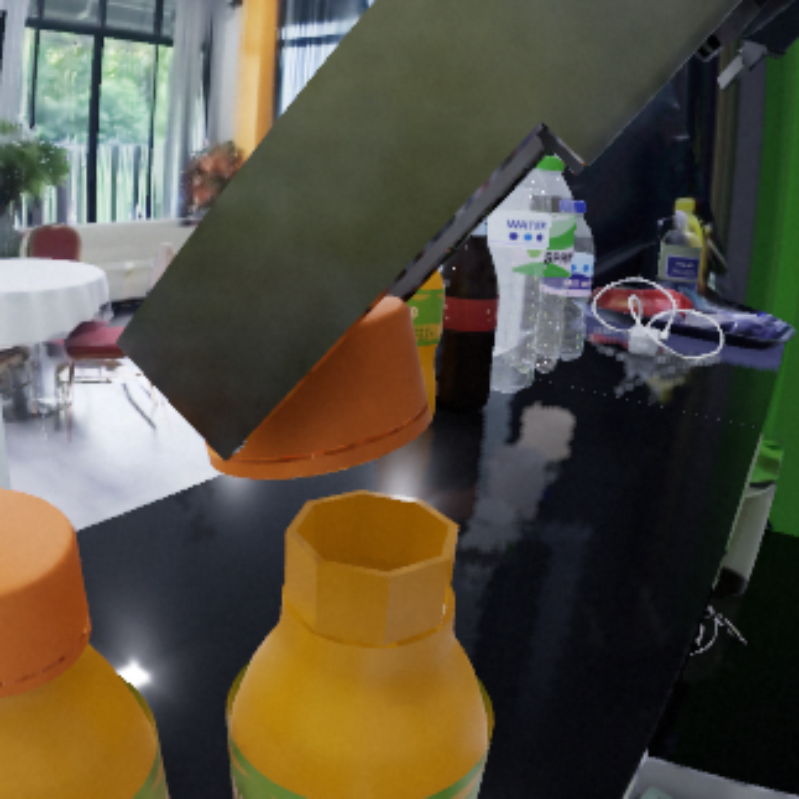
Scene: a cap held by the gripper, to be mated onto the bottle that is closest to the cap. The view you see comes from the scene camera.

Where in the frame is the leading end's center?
(319, 438)

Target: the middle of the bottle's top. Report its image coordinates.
(373, 529)

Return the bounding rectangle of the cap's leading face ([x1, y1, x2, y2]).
[210, 403, 431, 482]

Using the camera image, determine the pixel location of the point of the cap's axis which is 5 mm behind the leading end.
(312, 405)

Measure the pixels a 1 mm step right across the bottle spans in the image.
6.5

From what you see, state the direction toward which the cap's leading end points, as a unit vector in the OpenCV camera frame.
[0.18, 0.98, 0.09]

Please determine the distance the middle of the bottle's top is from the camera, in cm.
11.0 cm

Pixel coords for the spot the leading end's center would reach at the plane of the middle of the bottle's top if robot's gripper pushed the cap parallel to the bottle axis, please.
(316, 531)

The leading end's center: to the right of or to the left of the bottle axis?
left

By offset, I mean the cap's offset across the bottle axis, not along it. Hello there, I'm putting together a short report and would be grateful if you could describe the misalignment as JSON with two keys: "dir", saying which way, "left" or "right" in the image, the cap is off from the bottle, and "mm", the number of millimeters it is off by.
{"dir": "left", "mm": 9}

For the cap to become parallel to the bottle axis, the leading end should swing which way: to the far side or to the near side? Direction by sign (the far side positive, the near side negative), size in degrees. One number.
4.9

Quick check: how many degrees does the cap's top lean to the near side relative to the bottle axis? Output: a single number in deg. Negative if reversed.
-4.9

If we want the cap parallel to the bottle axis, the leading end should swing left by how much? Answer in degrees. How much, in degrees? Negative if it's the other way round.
13.8

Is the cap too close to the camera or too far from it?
Too close
